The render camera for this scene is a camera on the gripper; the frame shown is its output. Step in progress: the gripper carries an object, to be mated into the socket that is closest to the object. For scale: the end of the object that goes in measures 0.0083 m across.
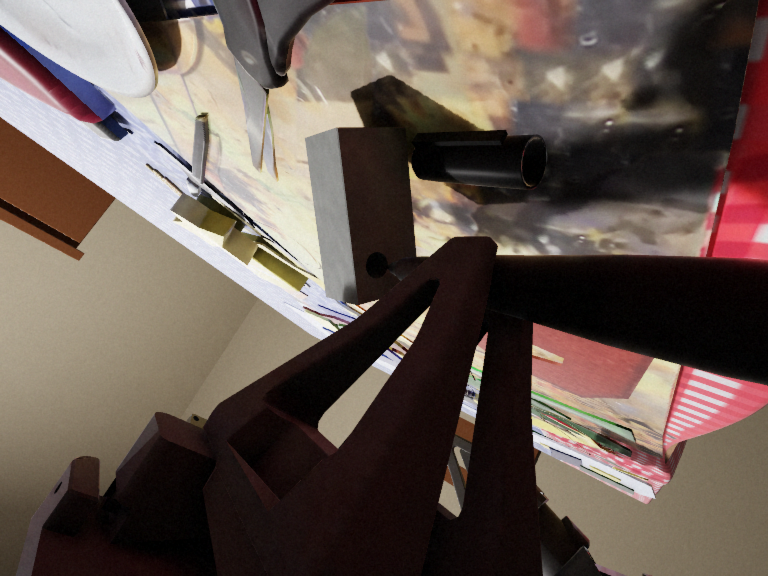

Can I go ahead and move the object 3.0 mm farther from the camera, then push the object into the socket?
No. That move goes the wrong way. Swing the object's back end 7 degrees farther from the camera, pivoting on its leading end. Shift the object 3.0 mm closer to the camera. Then guide it straight in.
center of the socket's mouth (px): [377, 265]
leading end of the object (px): [387, 266]
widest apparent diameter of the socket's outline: 26 px
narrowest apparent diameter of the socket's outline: 21 px
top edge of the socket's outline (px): [378, 252]
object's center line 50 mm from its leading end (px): [486, 281]
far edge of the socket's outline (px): [387, 266]
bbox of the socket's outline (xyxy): [365, 252, 387, 278]
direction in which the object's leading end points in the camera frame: [-0.49, -0.11, 0.87]
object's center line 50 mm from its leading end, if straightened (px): [503, 281]
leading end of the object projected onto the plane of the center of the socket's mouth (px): [383, 266]
